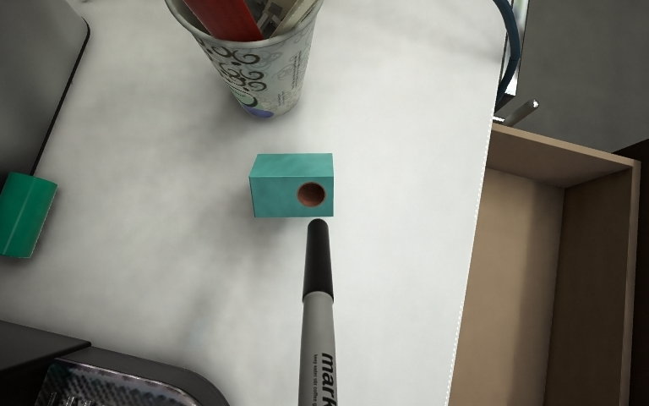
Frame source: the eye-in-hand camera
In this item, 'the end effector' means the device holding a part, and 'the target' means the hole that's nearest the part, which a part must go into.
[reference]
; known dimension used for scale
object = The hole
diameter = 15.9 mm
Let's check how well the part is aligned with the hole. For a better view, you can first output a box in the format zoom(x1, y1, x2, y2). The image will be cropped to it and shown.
zoom(230, 160, 370, 300)
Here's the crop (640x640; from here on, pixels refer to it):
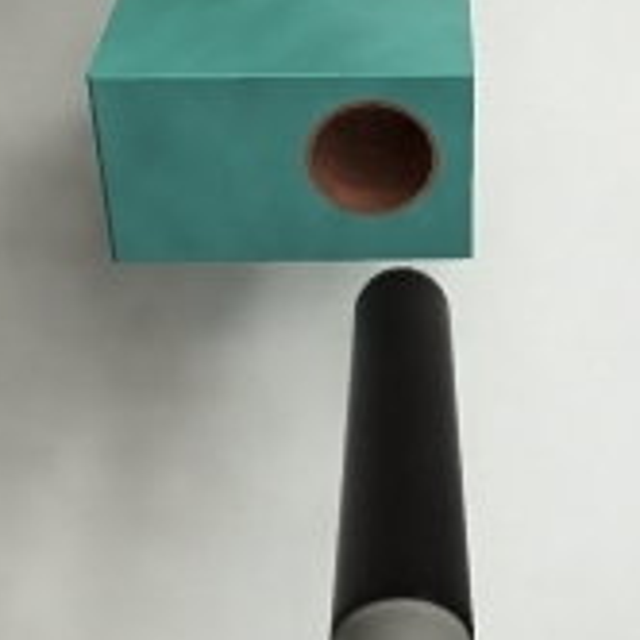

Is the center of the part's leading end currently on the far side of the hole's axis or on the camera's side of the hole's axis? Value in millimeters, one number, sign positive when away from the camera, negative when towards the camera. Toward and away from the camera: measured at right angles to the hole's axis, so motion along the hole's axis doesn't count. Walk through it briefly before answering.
Leading end at [402, 296], hole at [372, 159]
Gap along the axis ≈ 28.3 mm
Pushed straight in, it lands at [404, 169]
Its miss has a component of 9.7 px away from the camera
Scale that way ≈ 6.53 px/mm
Offset = 9.7 / 6.53 = 1.5 mm
Answer: 1.5
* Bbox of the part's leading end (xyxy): [359, 260, 445, 330]
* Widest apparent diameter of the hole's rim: 122 px
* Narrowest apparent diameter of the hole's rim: 104 px
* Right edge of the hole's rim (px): [433, 161]
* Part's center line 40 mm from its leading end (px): [402, 546]
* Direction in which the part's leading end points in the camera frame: [-0.02, -0.53, 0.85]
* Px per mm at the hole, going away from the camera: 6.6
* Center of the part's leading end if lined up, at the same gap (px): [365, 284]
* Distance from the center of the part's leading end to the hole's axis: 4.5 mm
